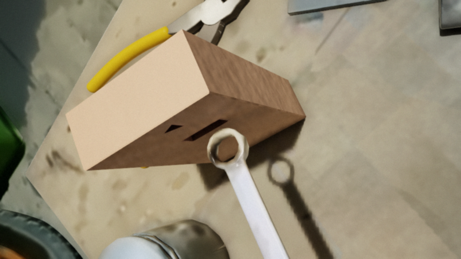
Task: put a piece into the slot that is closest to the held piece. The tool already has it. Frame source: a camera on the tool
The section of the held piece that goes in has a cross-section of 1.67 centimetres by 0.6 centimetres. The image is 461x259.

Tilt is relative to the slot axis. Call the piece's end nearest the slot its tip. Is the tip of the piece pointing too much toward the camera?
No
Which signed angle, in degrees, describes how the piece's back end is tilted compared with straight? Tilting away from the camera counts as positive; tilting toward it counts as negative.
-9°
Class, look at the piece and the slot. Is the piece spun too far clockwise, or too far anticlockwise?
clockwise
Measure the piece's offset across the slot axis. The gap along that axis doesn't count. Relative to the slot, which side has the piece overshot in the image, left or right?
Right
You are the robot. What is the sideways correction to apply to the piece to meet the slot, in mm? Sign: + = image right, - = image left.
-5.4 mm
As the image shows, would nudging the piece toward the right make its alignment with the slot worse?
Yes
